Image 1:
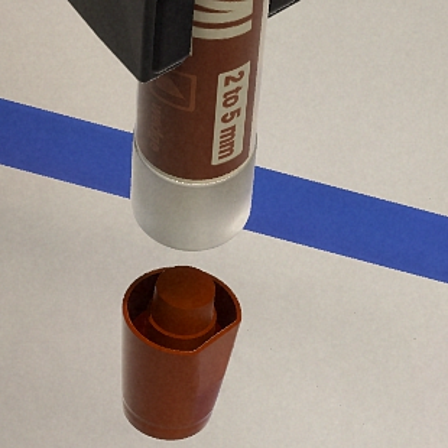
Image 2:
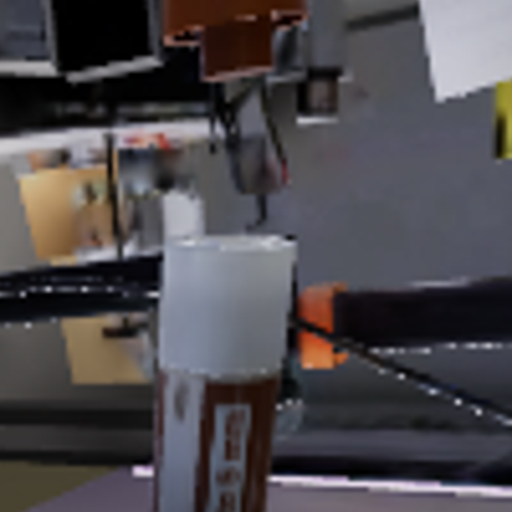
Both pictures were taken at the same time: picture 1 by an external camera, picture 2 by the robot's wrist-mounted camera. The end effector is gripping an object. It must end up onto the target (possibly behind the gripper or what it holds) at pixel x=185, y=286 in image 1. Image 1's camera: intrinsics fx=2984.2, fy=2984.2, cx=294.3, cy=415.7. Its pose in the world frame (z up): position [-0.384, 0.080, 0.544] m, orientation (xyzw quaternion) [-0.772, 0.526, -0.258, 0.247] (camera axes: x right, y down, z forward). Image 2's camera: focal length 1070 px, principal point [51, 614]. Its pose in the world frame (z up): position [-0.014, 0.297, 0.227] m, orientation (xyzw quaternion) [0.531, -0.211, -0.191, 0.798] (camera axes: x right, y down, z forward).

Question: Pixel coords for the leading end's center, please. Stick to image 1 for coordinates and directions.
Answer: [190, 203]
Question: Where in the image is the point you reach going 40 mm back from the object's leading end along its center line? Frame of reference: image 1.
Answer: [202, 30]
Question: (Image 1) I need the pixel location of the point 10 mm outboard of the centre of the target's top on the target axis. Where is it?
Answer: [193, 241]
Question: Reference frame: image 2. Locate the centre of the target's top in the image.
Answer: [238, 74]
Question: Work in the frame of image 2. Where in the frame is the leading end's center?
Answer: [230, 240]
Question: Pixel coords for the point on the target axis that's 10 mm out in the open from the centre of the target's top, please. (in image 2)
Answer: [243, 157]
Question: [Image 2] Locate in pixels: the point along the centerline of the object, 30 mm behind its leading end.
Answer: [212, 453]
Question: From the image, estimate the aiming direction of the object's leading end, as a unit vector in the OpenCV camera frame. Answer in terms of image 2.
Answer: [0.02, -0.90, -0.43]
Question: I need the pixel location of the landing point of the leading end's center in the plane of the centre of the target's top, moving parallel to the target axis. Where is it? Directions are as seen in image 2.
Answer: [218, 78]
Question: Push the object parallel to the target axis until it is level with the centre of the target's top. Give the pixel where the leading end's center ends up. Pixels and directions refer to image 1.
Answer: [175, 296]
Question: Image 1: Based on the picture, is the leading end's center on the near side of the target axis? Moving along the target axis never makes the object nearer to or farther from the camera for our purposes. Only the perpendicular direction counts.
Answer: yes
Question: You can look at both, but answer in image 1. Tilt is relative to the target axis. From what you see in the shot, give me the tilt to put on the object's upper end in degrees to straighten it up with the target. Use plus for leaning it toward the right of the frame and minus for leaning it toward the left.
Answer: 3°
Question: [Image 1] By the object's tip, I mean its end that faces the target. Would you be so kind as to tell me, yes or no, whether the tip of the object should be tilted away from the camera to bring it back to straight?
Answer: No
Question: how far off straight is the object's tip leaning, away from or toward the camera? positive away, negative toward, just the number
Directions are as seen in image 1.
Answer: +9°
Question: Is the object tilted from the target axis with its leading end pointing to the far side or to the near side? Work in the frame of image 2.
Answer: near side
